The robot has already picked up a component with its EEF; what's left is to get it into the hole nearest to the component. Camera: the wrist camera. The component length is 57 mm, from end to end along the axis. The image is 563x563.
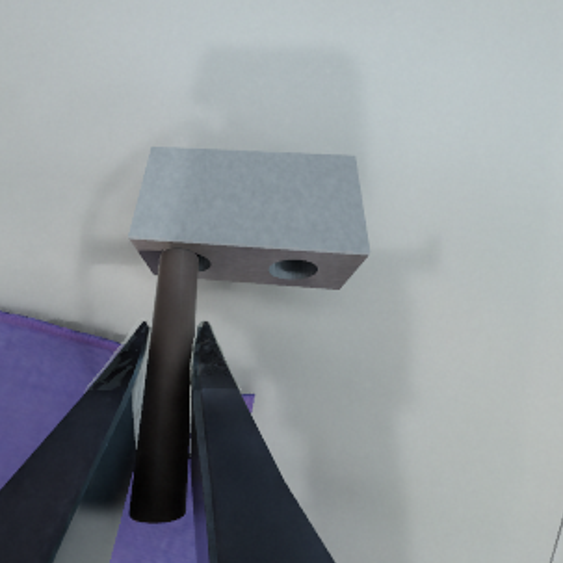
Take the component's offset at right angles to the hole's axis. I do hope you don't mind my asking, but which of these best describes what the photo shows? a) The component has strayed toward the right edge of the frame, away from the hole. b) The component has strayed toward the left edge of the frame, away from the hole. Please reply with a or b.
b
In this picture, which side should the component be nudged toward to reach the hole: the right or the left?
It should be nudged toward the right.
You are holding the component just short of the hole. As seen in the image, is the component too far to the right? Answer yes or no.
No
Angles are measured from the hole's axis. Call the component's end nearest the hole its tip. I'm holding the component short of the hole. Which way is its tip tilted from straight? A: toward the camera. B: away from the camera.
B
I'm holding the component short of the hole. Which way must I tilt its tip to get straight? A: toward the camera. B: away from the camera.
A
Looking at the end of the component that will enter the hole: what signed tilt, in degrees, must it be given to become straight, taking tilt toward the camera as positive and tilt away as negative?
3°
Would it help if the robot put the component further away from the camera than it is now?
Yes
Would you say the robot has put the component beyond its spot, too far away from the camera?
No
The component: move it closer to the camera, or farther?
Farther
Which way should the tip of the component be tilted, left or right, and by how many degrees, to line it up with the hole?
Right, 4 degrees
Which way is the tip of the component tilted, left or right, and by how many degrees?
Left, 4 degrees
